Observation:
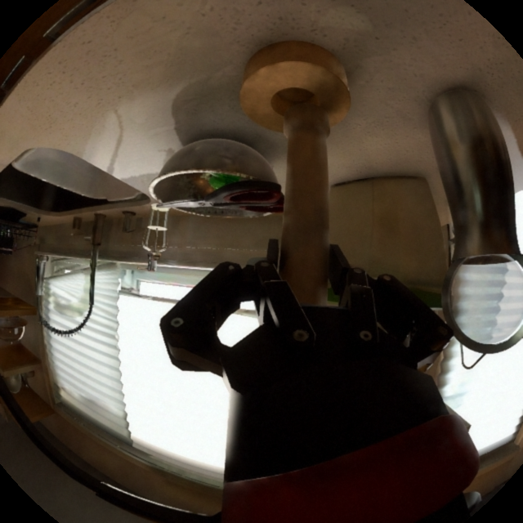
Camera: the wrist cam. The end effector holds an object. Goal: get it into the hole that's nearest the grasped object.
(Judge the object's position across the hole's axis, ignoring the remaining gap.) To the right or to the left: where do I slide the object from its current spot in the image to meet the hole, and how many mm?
To the left, 9.8 mm
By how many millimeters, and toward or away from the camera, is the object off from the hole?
11.0 mm away from the camera.
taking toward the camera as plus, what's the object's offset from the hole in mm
-11.0 mm
